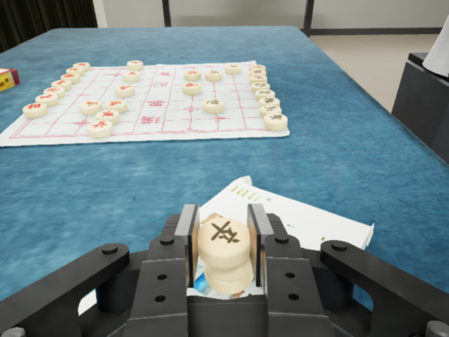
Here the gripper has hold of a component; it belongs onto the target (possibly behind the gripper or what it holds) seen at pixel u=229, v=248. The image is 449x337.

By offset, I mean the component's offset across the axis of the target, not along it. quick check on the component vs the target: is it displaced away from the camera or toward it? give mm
toward the camera, 3 mm

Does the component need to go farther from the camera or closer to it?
Farther from the camera, by 3 mm.

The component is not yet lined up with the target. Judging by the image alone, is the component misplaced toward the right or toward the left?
Toward the left
